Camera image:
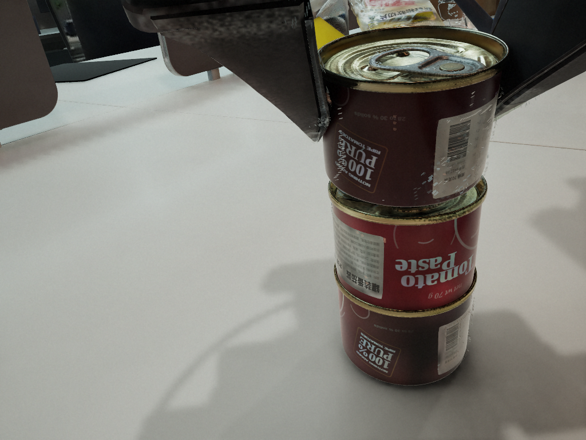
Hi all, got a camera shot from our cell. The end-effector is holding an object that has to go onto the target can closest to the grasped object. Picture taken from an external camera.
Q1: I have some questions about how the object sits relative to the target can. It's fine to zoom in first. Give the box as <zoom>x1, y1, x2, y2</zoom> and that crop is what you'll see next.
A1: <zoom>240, 0, 580, 340</zoom>
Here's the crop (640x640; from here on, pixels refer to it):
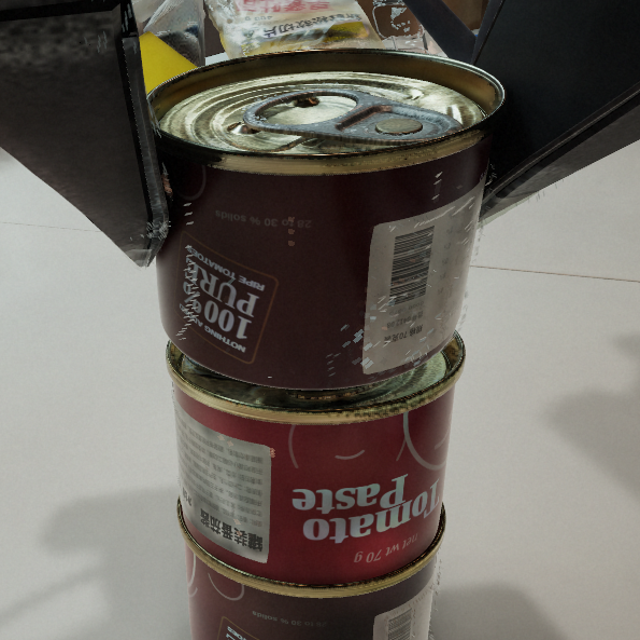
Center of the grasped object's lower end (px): (306, 315)
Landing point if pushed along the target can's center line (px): (305, 347)
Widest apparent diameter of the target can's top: 302 px
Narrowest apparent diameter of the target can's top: 120 px
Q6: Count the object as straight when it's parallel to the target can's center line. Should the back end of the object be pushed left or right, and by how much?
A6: Left, 2°
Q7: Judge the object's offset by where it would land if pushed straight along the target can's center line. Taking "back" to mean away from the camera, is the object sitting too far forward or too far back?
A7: too far forward
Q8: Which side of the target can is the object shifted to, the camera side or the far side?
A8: The camera side, 3 mm.
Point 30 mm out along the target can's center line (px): (312, 180)
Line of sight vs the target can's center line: 66 degrees
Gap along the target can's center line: 7 mm
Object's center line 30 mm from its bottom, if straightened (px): (308, 144)
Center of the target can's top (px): (309, 341)
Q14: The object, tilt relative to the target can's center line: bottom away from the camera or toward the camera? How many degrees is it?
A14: Away, 8 degrees
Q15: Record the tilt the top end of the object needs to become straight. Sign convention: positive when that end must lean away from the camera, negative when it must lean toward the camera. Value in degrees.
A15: 8°
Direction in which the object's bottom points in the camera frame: [0.10, 0.80, 0.59]
